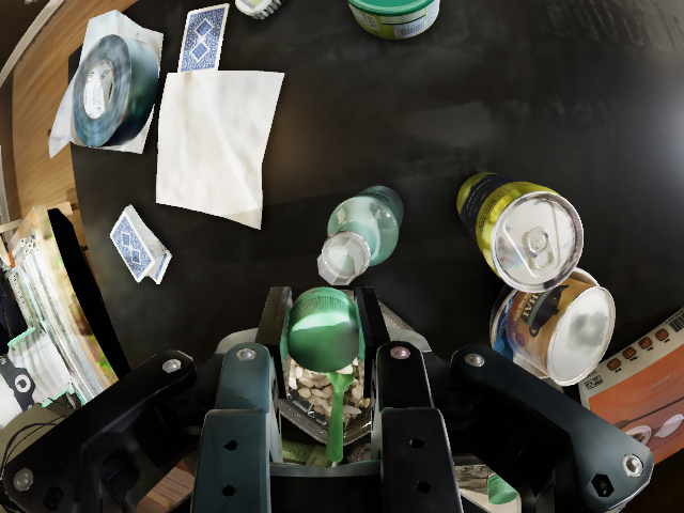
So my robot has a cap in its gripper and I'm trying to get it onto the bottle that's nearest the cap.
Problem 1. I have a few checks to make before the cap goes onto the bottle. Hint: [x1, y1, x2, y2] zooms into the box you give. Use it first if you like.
[260, 210, 420, 370]
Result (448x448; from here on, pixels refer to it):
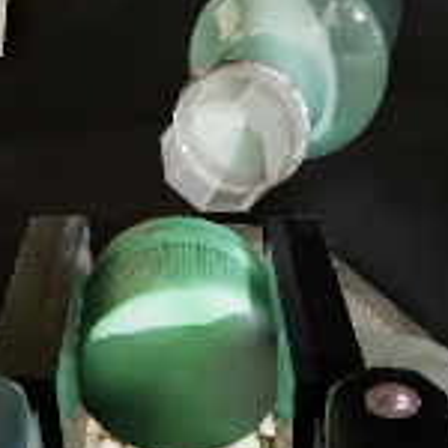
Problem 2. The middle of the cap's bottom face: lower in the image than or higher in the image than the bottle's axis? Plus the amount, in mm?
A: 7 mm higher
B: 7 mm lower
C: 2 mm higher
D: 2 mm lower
B
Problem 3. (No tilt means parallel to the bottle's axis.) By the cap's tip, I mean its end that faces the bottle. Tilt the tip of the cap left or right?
Right
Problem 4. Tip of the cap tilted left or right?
Left
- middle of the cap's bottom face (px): [179, 298]
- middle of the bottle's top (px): [217, 159]
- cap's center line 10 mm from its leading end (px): [178, 339]
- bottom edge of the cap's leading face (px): [181, 373]
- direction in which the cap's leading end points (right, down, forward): [-0.05, -0.34, 0.94]
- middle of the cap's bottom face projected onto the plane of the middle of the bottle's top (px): [239, 198]
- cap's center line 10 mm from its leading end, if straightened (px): [156, 336]
